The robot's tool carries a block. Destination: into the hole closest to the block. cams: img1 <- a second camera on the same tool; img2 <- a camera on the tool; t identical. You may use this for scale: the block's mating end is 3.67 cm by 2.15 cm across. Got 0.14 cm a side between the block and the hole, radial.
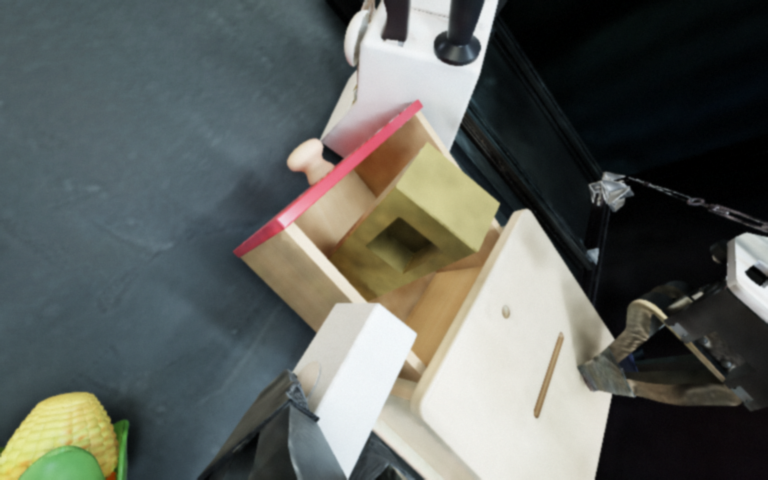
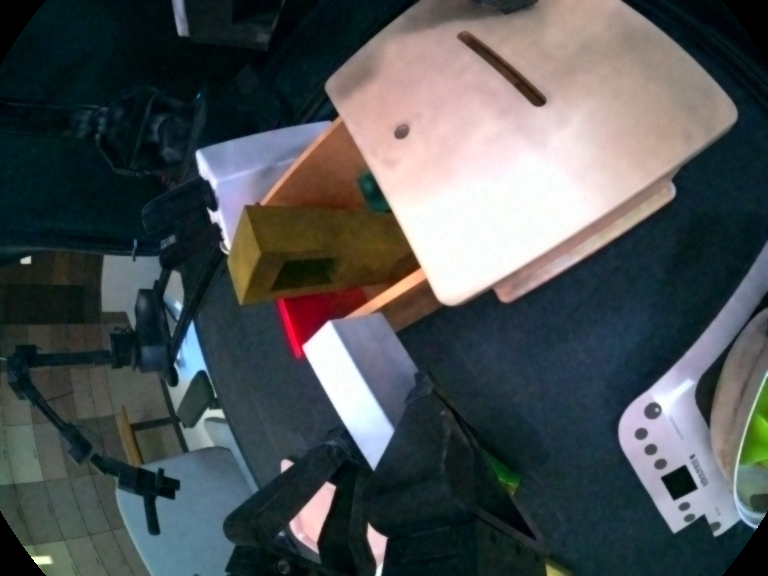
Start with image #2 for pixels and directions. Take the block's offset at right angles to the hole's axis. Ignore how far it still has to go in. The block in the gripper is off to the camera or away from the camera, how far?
To the camera, 4.7 mm.

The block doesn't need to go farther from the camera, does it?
Yes, it does.

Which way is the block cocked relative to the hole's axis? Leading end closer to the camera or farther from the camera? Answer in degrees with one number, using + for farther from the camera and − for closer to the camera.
0
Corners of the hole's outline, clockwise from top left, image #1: x=365, y=246, x=399, y=216, x=444, y=252, x=402, y=274
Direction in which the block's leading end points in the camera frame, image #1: [0.47, -0.76, 0.45]
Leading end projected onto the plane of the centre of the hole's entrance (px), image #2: x=314, y=267
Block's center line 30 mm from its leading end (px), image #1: x=334, y=386
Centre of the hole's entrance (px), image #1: x=400, y=248
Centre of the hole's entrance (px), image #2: x=312, y=273
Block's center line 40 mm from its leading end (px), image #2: x=390, y=406

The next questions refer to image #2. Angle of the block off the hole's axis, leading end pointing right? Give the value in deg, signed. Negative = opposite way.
-3

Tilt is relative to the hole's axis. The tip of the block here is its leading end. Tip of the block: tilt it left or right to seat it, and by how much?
Right by 3°
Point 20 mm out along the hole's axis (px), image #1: x=379, y=283
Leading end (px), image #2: x=343, y=328

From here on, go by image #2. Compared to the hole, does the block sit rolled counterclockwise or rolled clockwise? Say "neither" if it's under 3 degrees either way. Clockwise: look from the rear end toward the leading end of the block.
Clockwise

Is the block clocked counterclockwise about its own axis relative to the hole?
No
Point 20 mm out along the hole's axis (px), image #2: x=327, y=307
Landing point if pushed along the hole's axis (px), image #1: x=410, y=254

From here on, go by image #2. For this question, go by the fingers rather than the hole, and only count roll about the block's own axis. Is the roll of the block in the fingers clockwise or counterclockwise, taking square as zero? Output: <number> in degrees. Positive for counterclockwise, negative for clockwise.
9

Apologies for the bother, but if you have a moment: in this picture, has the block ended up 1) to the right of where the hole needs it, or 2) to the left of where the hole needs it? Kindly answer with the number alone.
1
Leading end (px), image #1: x=373, y=316
